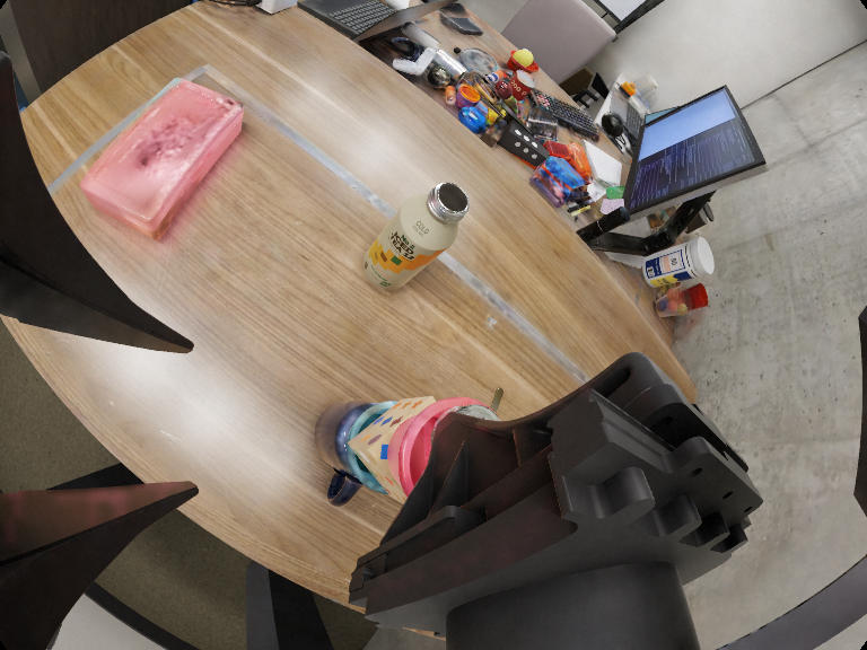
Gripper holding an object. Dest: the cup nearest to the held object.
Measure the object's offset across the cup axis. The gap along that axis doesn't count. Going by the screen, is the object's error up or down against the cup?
The error is up on the screen.

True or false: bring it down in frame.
True

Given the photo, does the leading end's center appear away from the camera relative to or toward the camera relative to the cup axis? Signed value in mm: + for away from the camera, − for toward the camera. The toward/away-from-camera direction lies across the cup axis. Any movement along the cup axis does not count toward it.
-5.0

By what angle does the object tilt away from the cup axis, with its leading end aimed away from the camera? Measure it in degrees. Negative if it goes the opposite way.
0

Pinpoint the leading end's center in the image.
(460,440)

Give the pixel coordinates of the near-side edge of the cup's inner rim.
(410,453)

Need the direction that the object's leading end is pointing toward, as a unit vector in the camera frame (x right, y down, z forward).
[-0.45, 0.22, 0.87]

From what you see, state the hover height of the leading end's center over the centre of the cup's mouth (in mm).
4.0 mm

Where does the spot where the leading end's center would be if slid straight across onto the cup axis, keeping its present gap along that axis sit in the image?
(465,462)

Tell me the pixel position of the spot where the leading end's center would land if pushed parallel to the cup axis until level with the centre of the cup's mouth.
(457,440)

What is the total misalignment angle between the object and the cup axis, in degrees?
0°
